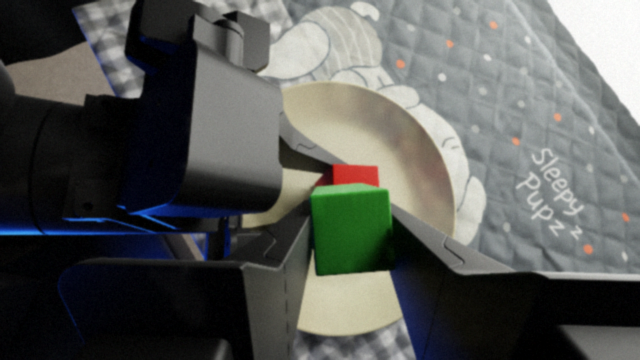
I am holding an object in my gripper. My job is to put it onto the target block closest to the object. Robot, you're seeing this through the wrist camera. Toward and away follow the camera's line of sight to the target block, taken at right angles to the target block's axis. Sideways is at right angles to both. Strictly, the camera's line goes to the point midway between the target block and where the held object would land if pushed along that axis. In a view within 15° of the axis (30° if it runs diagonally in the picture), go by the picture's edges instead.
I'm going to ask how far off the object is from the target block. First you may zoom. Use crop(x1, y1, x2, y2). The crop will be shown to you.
crop(250, 110, 460, 320)
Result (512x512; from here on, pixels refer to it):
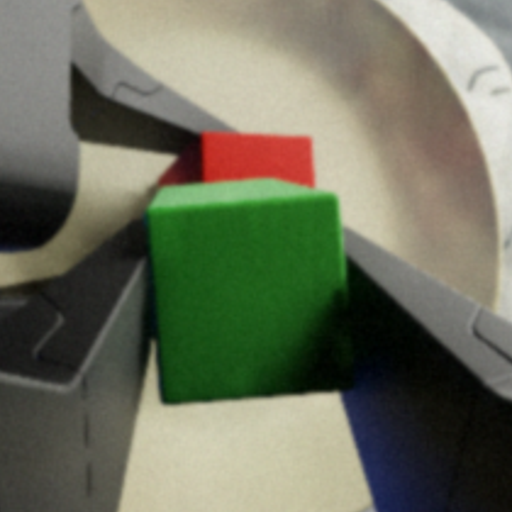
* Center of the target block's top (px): (260, 191)
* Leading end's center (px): (220, 239)
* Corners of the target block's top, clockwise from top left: (200, 130), (314, 134), (321, 253), (203, 253)
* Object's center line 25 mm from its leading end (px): (227, 254)
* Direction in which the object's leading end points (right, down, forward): [0.02, -0.02, 1.00]
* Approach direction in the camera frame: [-0.20, 0.21, 0.96]
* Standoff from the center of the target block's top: 6.1 mm
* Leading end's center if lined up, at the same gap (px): (268, 187)
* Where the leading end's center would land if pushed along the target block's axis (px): (213, 242)
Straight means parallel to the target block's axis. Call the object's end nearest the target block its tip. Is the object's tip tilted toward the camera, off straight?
No.
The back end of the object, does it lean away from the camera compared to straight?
No
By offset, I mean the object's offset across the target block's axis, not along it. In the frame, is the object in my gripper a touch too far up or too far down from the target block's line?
down
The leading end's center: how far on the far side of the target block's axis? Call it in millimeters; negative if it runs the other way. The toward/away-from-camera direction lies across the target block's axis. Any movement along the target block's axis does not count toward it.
-17.6
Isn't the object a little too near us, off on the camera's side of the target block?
Yes
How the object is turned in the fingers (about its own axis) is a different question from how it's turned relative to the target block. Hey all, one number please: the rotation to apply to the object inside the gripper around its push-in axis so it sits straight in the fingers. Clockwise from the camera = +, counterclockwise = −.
6°
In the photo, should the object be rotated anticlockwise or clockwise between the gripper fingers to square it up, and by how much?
It should be rotated 6° clockwise between the fingers.
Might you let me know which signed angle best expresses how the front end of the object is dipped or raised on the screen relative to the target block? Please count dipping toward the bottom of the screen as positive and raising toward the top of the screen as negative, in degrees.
-7°
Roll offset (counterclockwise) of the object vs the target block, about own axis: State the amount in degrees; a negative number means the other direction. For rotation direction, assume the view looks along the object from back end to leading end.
5
